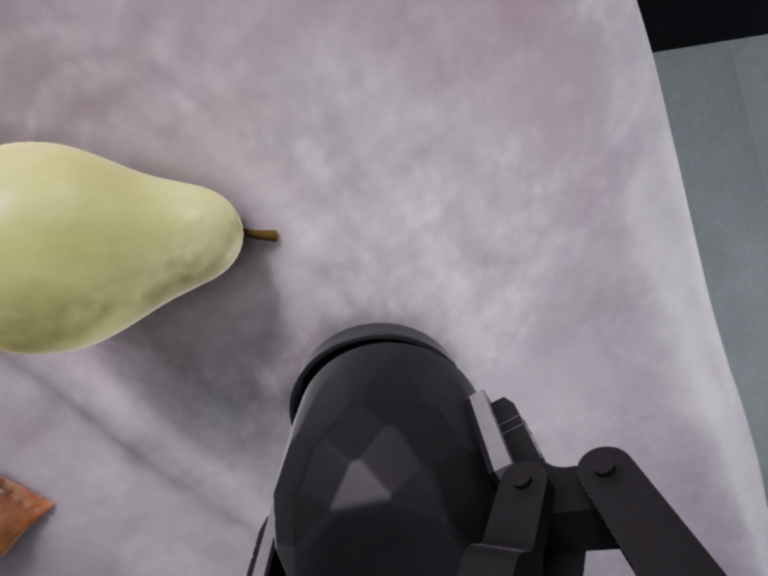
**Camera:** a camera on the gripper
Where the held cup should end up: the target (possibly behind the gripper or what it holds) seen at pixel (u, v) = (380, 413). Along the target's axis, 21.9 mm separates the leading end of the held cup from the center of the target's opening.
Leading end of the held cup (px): (390,428)
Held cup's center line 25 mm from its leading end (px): (389,469)
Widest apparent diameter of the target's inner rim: 170 px
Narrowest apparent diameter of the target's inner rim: 136 px
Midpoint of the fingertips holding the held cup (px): (389,459)
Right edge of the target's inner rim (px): (465,407)
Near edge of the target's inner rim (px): (374,339)
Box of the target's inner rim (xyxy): [294, 339, 464, 476]
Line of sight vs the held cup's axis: 33.2 degrees
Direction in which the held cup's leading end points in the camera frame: [0.03, -0.27, 0.96]
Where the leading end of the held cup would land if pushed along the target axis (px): (387,395)
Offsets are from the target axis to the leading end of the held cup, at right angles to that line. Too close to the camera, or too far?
Too close.
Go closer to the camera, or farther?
Farther.
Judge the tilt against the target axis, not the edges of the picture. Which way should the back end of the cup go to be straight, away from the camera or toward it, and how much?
Away from the camera, 8.1 degrees.
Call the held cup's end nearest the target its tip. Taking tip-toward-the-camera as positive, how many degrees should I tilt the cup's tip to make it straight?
8.1 degrees
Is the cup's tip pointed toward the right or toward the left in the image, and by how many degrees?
Toward the right, 3.9°
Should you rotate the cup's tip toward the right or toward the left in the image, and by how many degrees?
Toward the left, 3.9°
